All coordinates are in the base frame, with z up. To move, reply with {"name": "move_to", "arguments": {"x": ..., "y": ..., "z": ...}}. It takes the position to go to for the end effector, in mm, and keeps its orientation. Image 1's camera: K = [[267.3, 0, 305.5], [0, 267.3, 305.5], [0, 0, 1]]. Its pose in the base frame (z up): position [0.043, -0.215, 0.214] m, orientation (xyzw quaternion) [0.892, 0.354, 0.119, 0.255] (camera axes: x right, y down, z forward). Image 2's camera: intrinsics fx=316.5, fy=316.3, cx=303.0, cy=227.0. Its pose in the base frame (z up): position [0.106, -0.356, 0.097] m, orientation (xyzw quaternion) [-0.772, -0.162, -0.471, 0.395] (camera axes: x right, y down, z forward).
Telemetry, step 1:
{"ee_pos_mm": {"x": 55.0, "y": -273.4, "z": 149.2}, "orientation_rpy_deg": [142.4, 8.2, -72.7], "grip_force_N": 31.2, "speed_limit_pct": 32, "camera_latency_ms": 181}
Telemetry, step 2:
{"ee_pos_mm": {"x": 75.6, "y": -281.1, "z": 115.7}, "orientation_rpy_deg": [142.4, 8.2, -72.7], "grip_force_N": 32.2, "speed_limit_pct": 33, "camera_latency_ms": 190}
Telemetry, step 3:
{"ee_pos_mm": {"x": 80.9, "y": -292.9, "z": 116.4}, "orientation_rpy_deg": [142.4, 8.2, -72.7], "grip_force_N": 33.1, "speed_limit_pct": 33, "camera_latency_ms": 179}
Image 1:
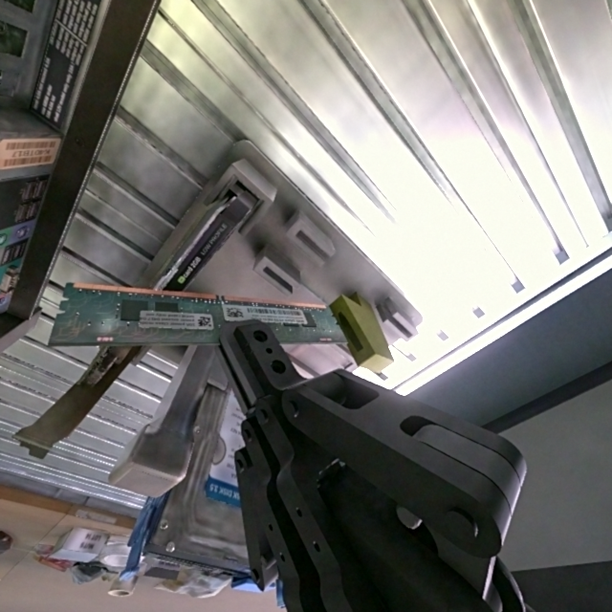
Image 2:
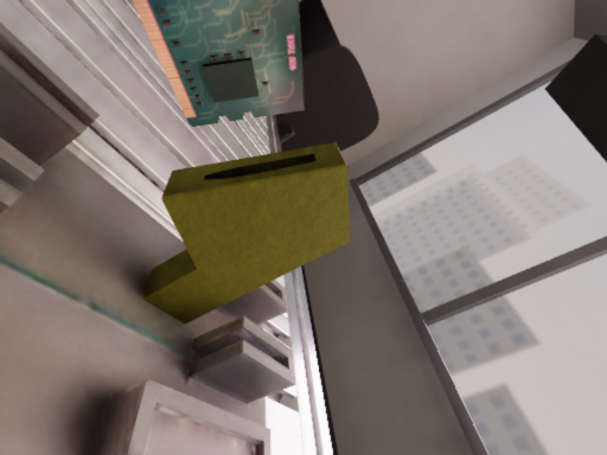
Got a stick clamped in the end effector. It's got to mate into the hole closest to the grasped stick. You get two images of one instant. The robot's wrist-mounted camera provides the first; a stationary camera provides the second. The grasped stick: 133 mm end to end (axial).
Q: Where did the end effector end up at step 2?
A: {"x": 75.6, "y": -281.1, "z": 115.7}
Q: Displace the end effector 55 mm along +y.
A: {"name": "move_to", "arguments": {"x": 80.9, "y": -237.9, "z": 116.4}}
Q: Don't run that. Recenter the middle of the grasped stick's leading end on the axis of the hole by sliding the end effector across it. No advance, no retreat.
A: {"name": "move_to", "arguments": {"x": 80.9, "y": -293.6, "z": 116.5}}
